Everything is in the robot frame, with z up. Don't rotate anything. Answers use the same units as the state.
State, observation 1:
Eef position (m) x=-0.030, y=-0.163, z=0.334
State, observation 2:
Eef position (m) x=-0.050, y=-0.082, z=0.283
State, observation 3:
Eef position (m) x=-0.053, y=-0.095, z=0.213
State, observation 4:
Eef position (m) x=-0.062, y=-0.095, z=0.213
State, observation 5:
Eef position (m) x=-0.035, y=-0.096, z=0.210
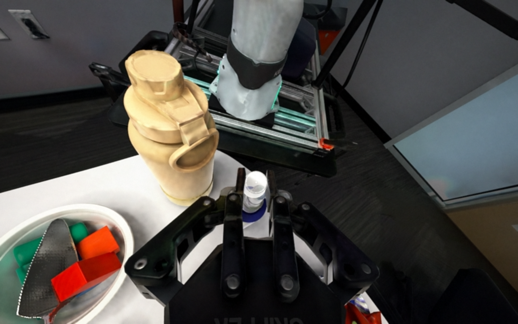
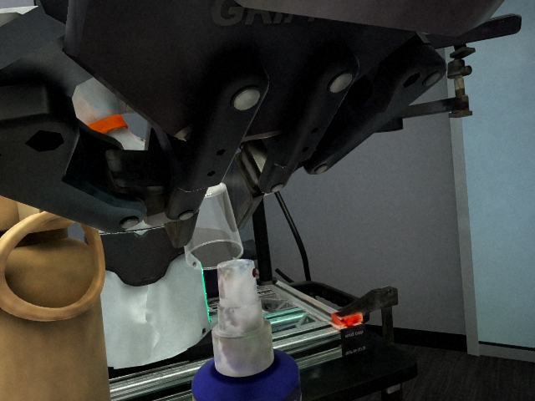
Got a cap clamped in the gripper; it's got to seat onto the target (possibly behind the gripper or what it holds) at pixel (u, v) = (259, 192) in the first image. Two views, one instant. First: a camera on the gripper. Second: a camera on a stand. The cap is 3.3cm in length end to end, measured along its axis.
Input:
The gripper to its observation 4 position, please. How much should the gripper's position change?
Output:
x=-0.027, y=0.001, z=0.003
